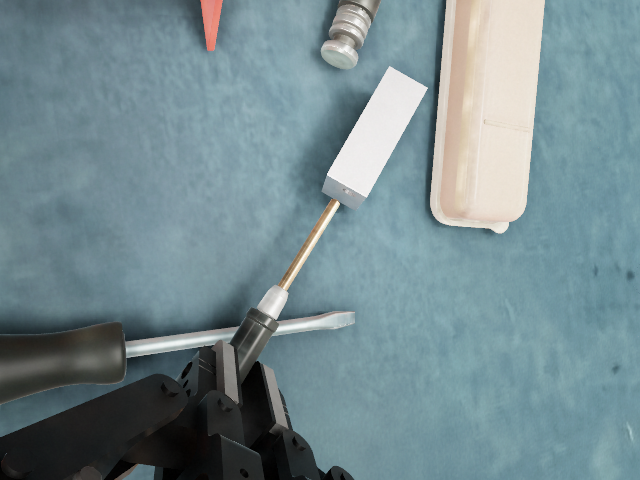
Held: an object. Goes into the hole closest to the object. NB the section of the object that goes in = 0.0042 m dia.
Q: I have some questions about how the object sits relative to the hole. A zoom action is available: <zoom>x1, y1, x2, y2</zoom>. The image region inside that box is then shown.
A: <zoom>290, 150, 400, 260</zoom>
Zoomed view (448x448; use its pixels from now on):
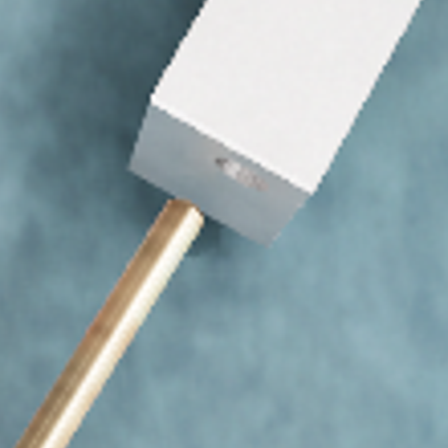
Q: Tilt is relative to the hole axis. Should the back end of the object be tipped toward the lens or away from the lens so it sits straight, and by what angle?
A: Away from the lens, 5°
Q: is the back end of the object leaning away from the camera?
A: no
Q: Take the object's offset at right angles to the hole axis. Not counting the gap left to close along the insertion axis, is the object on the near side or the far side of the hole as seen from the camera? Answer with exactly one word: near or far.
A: far
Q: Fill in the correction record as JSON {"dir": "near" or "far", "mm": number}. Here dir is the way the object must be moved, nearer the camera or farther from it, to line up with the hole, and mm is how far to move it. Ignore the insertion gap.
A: {"dir": "near", "mm": 4.9}
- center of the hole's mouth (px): x=241, y=174
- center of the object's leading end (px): x=190, y=203
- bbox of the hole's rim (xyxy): [214, 157, 269, 191]
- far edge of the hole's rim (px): x=237, y=181
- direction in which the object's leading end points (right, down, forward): [0.51, -0.83, 0.24]
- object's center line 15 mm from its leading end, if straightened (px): x=120, y=327
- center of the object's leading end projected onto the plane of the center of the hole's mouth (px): x=209, y=170
